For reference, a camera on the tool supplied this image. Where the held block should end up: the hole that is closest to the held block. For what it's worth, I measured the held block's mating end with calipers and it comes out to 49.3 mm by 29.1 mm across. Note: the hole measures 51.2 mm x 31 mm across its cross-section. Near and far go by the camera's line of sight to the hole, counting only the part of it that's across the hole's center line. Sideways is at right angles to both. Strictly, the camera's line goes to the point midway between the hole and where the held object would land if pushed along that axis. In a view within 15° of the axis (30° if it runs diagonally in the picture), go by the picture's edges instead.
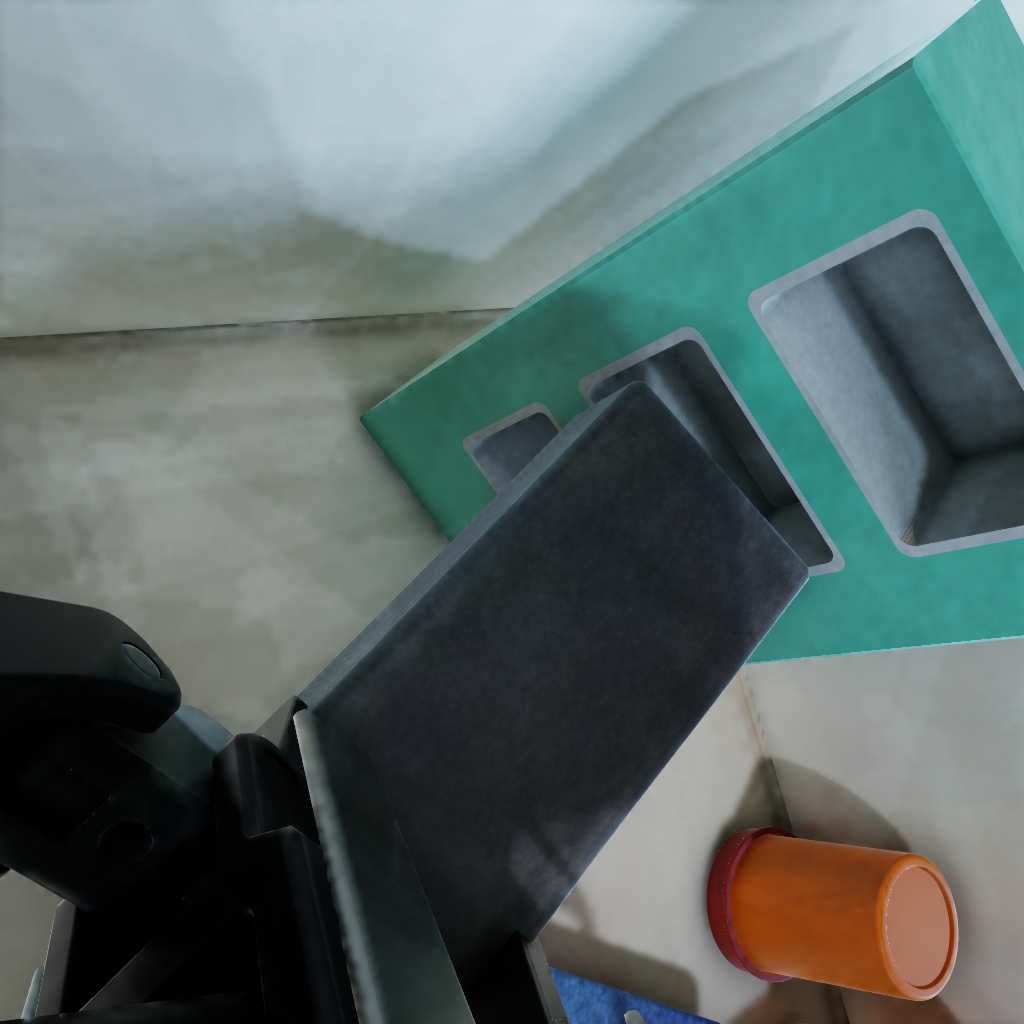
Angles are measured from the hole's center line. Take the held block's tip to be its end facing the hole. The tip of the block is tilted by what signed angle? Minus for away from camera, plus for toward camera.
+15°
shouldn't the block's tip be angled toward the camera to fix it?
no
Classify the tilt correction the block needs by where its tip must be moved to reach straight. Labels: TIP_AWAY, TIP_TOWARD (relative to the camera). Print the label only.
TIP_AWAY
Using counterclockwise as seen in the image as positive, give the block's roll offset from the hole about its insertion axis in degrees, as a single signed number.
7
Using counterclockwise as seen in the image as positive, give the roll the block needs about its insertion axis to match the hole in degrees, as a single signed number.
-7
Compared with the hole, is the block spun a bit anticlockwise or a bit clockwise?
anticlockwise
